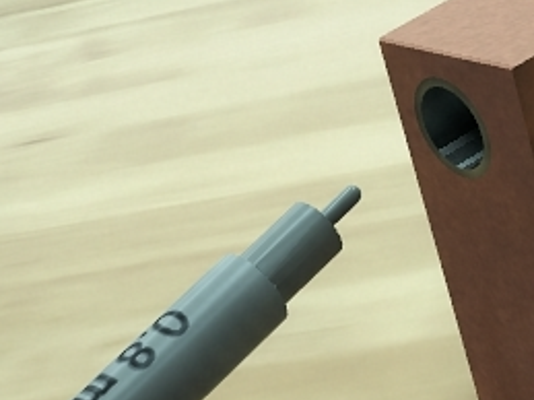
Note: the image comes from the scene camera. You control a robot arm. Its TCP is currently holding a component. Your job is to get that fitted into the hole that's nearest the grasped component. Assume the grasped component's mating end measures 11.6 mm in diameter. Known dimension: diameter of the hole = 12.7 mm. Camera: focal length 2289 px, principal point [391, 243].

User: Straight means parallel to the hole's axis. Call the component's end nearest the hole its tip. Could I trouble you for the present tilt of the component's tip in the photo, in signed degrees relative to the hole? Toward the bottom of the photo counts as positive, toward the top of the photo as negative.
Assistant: -12°
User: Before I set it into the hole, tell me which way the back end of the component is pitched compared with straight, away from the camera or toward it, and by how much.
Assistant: Away from the camera by 4°
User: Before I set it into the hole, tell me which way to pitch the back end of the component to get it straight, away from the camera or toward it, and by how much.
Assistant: Toward the camera by 4°
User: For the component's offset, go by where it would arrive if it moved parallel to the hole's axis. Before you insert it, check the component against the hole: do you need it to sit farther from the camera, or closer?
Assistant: Closer
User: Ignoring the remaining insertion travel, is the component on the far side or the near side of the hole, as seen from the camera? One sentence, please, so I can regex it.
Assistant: It is on the far side.
